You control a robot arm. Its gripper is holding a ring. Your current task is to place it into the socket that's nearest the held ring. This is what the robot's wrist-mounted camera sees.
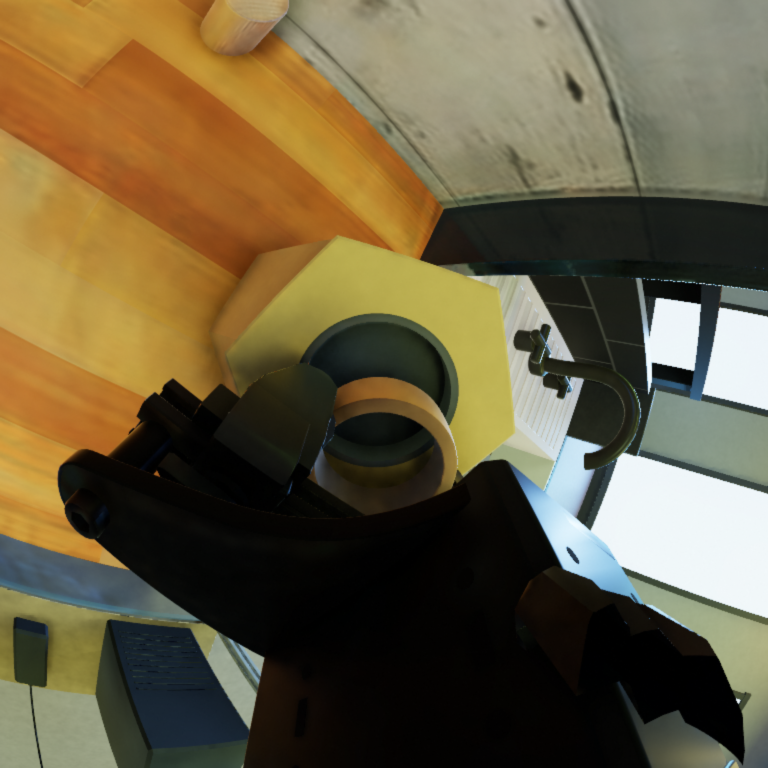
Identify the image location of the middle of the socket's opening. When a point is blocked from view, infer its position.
(376, 396)
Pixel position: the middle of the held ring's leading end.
(378, 442)
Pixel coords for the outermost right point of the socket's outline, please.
(451, 392)
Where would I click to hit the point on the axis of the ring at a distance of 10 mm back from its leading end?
(378, 460)
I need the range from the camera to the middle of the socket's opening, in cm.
10.5 cm
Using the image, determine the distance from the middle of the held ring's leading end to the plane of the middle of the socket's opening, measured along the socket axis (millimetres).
2
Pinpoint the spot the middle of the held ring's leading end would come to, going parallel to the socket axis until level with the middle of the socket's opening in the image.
(377, 438)
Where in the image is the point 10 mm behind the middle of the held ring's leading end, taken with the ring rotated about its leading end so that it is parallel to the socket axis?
(379, 460)
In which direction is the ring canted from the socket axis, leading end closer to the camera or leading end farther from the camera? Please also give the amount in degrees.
0 degrees
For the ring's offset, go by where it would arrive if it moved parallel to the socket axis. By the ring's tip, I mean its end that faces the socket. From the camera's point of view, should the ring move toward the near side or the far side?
Toward the near side.
